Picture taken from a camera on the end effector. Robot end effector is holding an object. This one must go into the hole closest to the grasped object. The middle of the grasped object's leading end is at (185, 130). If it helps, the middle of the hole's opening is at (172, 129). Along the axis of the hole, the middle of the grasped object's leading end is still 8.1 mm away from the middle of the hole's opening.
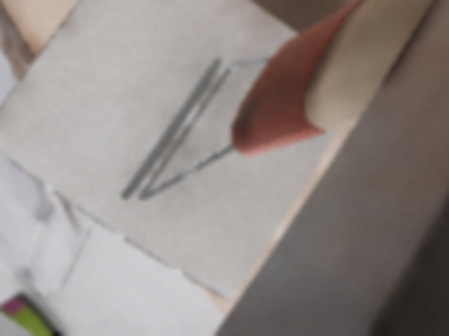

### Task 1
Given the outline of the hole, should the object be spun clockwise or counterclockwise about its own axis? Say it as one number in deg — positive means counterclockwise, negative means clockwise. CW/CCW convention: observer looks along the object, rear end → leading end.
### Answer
3
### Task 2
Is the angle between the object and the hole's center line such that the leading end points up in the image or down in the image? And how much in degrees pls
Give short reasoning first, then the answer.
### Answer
Leading end at (185, 130)
50 mm back along its center line: (274, 94)
If it were straight, that would be at (233, 150)
The difference has a component of 57.8 px up in the image
At about 5.39 px/mm, that's 57.8 / 5.39 = 10.7 mm
Its rear end leans asin(10.7 / 50) = 12° that way, so its leading end points down in the image
Answer: Down, 12°
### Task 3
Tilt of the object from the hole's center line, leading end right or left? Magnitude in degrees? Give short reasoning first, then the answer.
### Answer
Leading end at (185, 130)
50 mm back along its center line: (274, 94)
If it were straight, that would be at (233, 150)
The difference has a component of 41.6 px right
At about 5.47 px/mm, that's 41.6 / 5.47 = 7.6 mm
Its rear end leans asin(7.6 / 50) = 9° that way, so its leading end points left
Answer: Left, 9°
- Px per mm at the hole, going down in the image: 4.1
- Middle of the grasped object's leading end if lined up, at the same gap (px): (178, 131)
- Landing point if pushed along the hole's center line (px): (180, 128)
